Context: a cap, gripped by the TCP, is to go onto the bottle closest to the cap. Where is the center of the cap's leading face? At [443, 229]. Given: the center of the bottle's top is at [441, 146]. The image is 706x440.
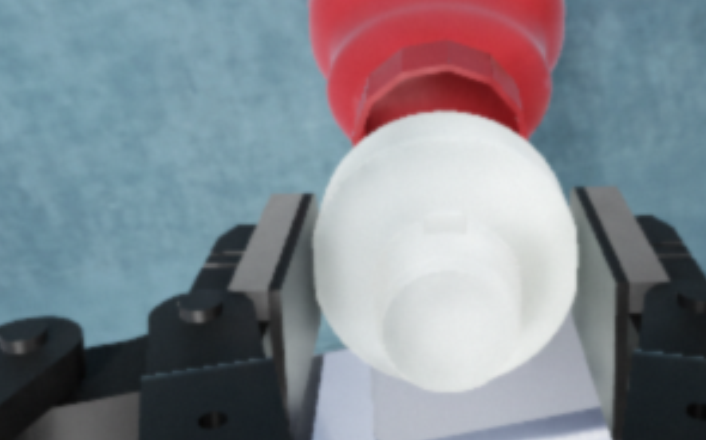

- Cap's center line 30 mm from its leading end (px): [447, 312]
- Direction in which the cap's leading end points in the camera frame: [0.02, -0.23, 0.97]
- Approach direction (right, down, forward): [0.02, -0.39, 0.92]
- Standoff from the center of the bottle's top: 34.2 mm
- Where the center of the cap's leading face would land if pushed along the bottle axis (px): [440, 137]
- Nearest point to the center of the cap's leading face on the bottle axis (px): [444, 240]
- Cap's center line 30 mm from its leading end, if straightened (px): [447, 346]
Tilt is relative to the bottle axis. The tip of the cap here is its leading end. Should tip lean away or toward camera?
toward
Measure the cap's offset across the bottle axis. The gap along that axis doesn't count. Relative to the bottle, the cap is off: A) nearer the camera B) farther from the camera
A
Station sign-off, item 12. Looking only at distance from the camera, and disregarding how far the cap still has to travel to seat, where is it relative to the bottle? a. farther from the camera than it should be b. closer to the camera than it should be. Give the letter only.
b
